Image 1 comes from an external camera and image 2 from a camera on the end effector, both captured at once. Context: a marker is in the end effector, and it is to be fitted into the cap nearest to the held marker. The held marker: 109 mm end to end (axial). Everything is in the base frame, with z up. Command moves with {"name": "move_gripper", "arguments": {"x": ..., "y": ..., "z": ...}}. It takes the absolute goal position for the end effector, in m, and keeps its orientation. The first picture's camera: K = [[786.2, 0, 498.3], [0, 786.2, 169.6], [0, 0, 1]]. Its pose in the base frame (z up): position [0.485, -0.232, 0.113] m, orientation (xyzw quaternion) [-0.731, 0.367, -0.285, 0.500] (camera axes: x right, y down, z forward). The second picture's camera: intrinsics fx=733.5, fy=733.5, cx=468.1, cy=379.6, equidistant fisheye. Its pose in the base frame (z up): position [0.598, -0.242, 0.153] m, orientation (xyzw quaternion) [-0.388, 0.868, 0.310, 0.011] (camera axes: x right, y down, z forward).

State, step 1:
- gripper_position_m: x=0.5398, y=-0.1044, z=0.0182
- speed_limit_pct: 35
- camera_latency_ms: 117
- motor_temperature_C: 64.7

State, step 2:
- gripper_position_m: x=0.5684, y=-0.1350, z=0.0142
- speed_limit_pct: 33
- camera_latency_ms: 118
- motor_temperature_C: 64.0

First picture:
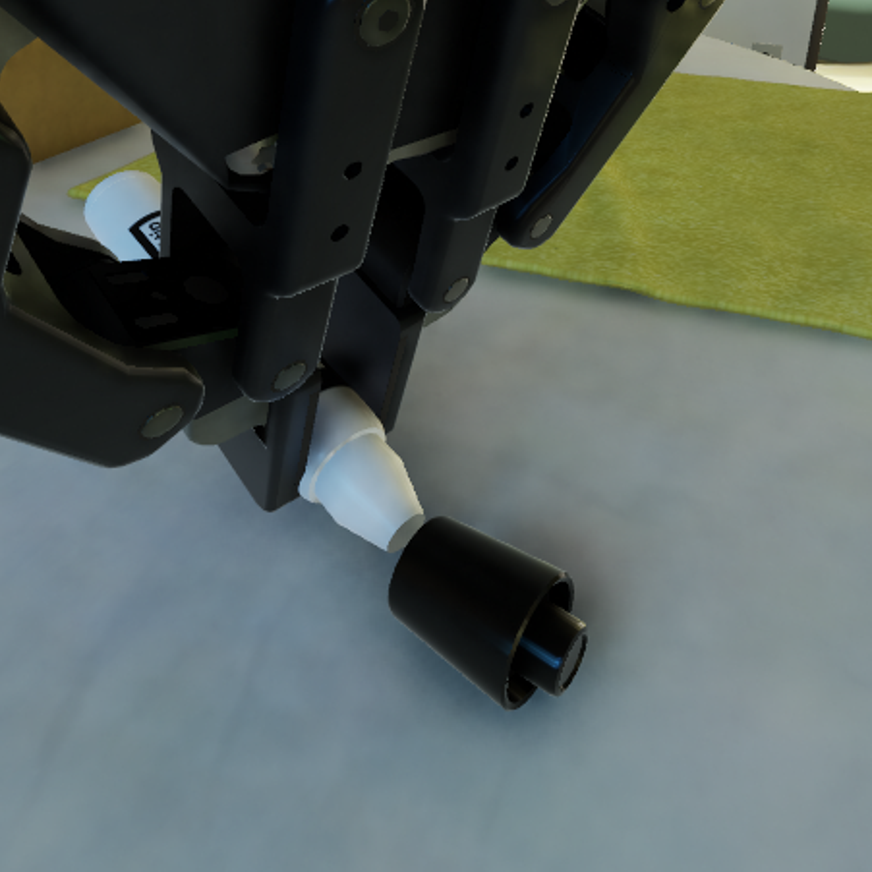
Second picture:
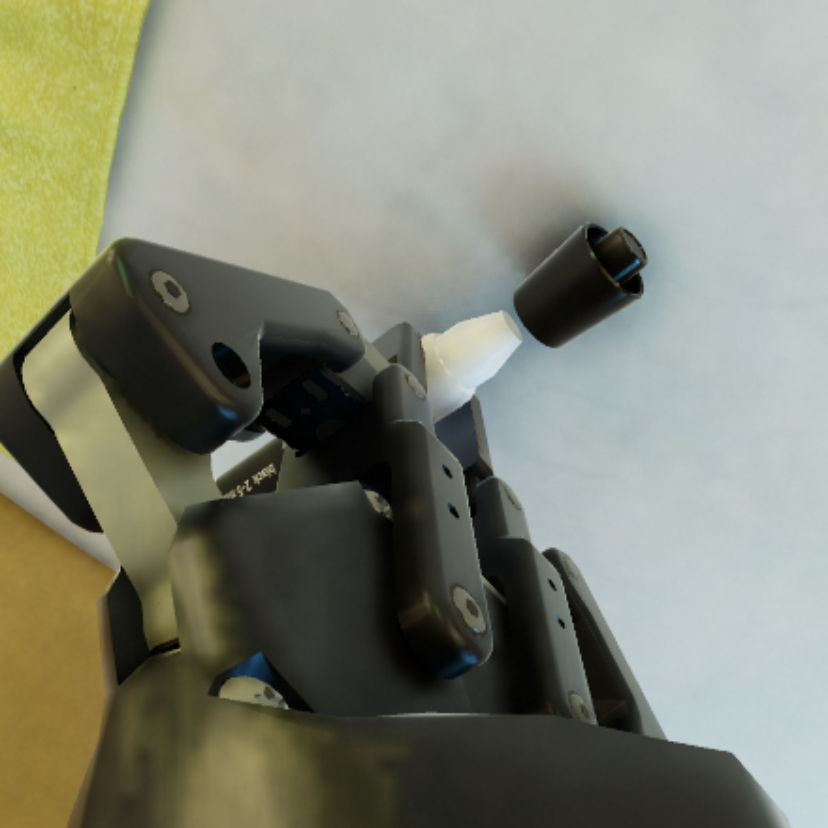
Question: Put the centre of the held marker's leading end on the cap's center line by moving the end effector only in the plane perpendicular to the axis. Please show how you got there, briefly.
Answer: Now at x=0.5684, y=-0.1350, z=0.0142
Move by x=-0.0025, y=0.0000, z=-0.0012
x: 0.5684 - 0.0025 = 0.5659
y: -0.1350 + 0.0000 = -0.1350
z: 0.0142 - 0.0012 = 0.0130
Answer: {"name": "move_gripper", "arguments": {"x": 0.5659, "y": -0.1350, "z": 0.0130}}

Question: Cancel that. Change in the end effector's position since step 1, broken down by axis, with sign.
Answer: x=0.0286, y=-0.0306, z=-0.0040

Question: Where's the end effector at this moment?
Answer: x=0.5684, y=-0.1350, z=0.0142
